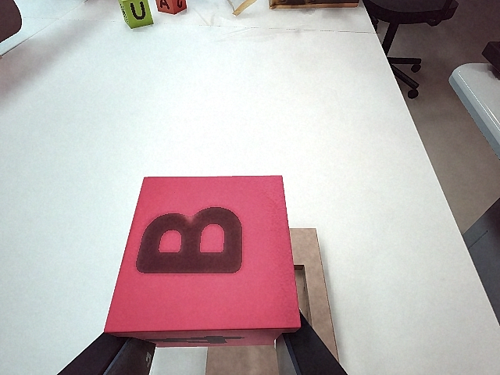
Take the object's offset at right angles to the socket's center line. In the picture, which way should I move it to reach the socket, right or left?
right

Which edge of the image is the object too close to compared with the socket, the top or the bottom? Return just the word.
bottom

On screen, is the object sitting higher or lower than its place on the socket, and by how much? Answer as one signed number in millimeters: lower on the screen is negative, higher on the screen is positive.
-14.7 mm

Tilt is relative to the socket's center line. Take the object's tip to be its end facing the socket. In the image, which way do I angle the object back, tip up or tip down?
Tip down

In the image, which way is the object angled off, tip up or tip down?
Tip up
